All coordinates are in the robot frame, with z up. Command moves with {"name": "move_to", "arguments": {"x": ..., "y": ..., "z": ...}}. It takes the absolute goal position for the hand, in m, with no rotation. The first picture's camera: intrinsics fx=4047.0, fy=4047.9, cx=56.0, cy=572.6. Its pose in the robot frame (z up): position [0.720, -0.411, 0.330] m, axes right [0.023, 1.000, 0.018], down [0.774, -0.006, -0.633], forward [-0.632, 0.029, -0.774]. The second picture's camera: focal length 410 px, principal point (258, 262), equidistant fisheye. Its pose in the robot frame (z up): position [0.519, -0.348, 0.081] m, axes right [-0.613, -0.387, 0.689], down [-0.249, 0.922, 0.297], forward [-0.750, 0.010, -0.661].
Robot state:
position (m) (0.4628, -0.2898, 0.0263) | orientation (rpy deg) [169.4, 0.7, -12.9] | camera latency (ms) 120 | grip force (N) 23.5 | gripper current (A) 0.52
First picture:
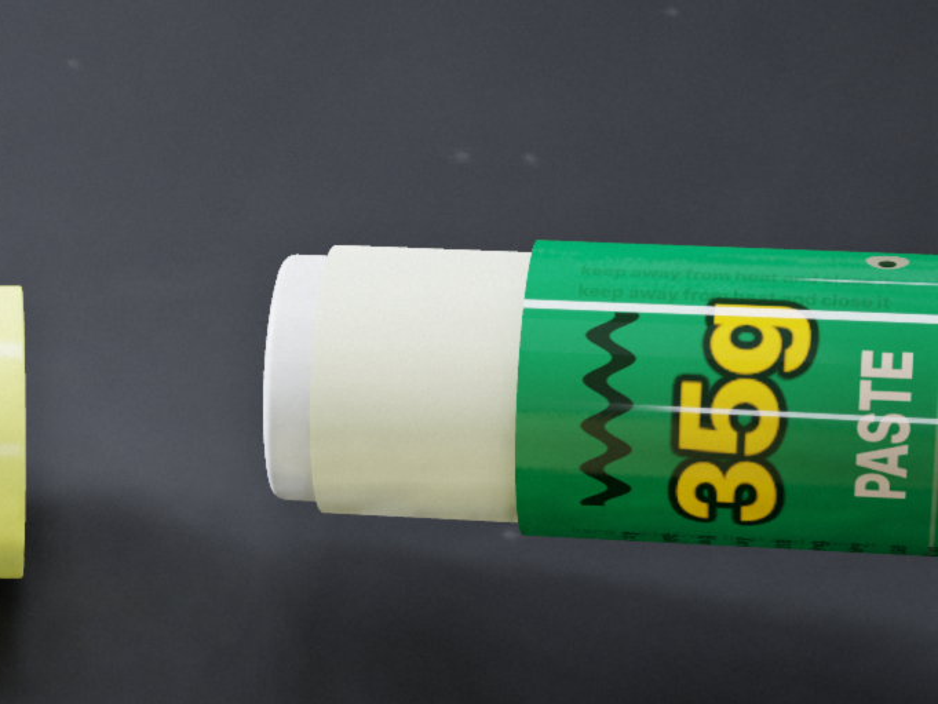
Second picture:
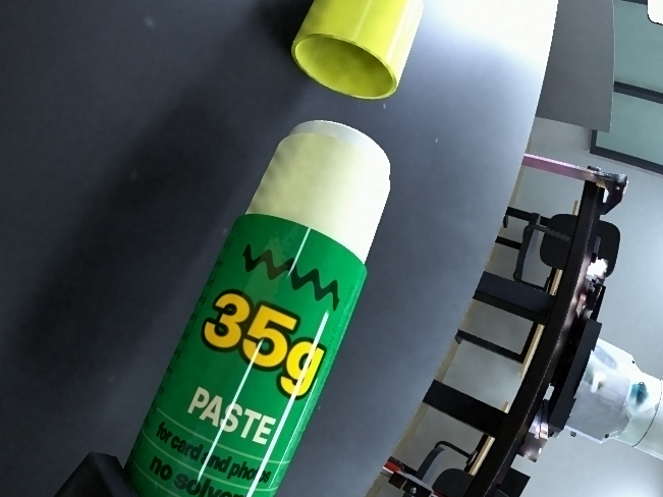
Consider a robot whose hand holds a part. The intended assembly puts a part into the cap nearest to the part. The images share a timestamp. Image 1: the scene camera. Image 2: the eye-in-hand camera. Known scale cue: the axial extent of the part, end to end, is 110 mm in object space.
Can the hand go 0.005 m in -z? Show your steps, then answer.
Now at (0.4628, -0.2898, 0.0263)
Move by (0.0000, 0.0000, -0.0050)
x: 0.4628 + 0.0000 = 0.4628
y: -0.2898 + 0.0000 = -0.2898
z: 0.0263 - 0.0050 = 0.0213
So: {"name": "move_to", "arguments": {"x": 0.4628, "y": -0.2898, "z": 0.0213}}
